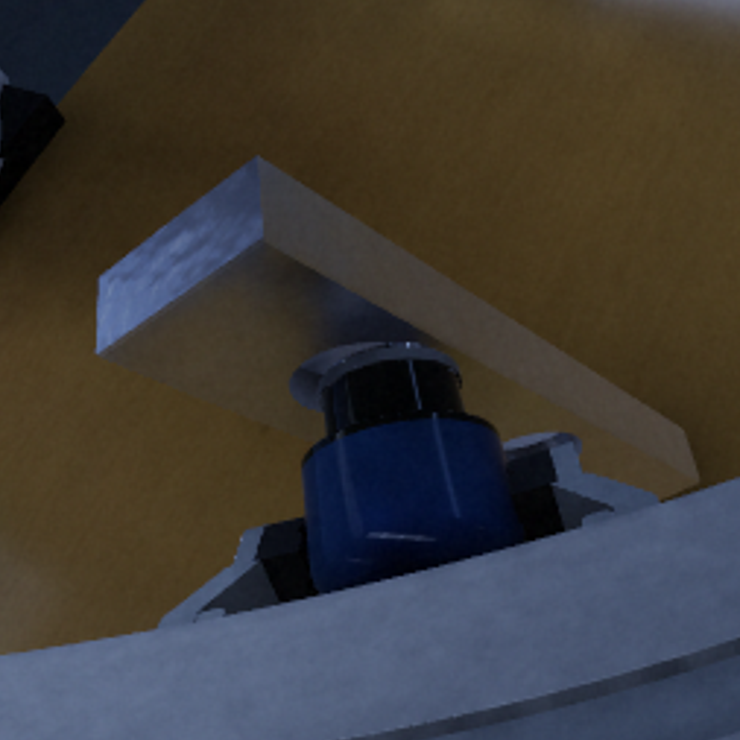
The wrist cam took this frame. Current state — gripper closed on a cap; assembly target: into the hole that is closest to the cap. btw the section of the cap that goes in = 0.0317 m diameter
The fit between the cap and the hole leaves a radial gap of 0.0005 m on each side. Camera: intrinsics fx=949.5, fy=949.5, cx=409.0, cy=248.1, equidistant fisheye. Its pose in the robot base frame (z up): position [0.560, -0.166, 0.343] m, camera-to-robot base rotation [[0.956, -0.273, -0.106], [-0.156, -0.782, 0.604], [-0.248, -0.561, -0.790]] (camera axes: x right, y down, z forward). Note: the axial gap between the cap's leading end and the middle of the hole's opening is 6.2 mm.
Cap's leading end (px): [387, 376]
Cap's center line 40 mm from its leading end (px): [416, 546]
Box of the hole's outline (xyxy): [288, 342, 426, 413]
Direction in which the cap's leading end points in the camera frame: [-0.16, -0.80, 0.58]
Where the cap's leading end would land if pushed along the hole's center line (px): [383, 352]
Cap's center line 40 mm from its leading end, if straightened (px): [416, 544]

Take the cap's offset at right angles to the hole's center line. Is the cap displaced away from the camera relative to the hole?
No

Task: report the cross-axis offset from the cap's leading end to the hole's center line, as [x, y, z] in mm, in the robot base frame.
[-8.9, 0.0, -9.1]

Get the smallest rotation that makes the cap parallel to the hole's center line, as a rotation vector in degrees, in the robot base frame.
[-1, 0, 0]

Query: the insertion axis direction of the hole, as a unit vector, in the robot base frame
[0.00, 1.00, 0.00]

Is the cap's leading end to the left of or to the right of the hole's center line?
Right

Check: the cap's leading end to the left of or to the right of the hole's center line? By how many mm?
Right, 6.8 mm
